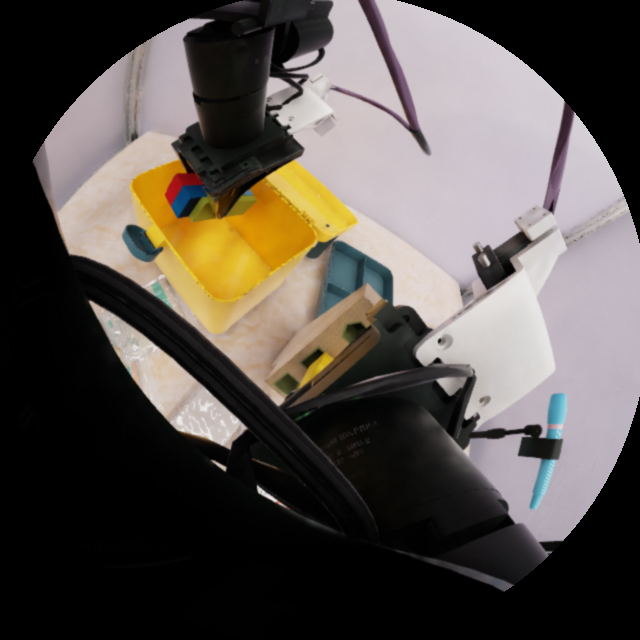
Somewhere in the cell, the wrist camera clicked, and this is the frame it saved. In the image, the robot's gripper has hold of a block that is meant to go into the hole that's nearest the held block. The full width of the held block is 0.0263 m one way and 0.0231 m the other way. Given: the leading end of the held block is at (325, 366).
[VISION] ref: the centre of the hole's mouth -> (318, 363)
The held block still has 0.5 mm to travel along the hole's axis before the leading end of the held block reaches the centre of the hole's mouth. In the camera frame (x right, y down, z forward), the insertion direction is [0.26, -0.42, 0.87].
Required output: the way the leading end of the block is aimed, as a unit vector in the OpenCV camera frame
[0.25, -0.40, 0.88]
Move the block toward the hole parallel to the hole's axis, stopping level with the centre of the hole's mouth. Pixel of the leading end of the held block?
(326, 366)
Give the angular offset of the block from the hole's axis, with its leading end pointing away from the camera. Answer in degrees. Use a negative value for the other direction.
1
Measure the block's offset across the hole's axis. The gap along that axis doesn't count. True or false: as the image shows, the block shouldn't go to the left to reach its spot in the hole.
False
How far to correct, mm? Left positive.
8 mm
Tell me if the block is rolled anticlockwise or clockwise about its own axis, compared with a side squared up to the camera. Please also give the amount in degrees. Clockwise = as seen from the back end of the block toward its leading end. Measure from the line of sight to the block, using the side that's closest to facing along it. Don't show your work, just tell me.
Clockwise, 23 degrees
